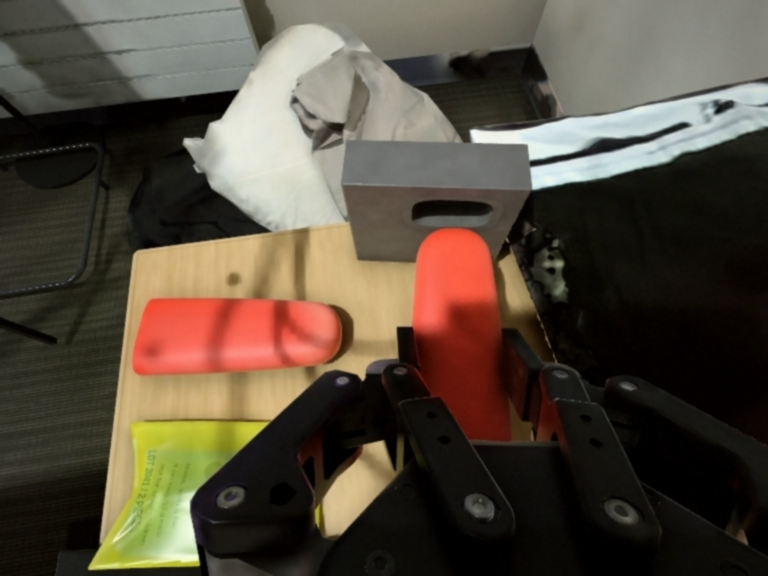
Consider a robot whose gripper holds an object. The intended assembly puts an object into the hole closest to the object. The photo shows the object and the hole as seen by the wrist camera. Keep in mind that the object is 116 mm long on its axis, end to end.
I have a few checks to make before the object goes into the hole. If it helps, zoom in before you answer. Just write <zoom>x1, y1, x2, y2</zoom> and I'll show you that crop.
<zoom>280, 130, 660, 510</zoom>
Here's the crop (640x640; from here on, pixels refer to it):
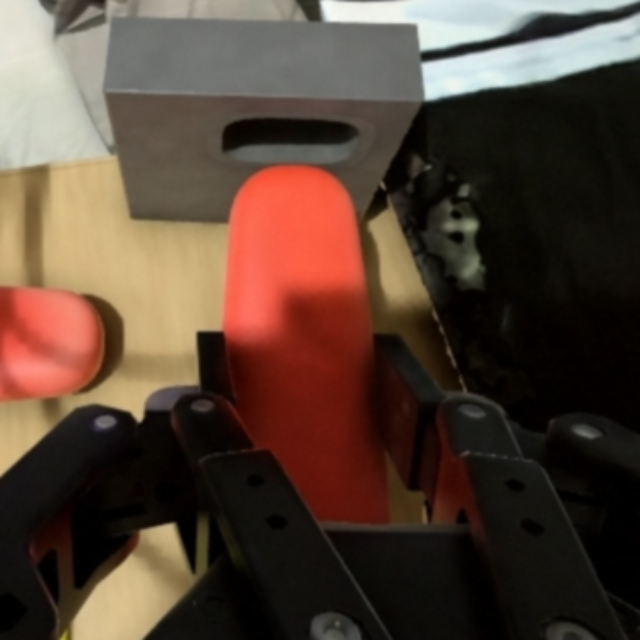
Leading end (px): (289, 171)
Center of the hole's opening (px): (288, 142)
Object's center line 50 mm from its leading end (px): (295, 348)
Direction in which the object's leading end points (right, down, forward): [0.01, -0.97, 0.25]
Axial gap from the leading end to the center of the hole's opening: 9 mm
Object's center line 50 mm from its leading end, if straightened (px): (291, 342)
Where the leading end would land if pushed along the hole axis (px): (289, 145)

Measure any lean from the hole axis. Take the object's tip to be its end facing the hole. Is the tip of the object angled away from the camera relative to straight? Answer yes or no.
no

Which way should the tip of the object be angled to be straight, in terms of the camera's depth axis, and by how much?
Away from the camera, 8°

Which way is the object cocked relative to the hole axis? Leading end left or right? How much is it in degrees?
Left, 1°
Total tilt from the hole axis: 9°
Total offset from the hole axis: 2 mm
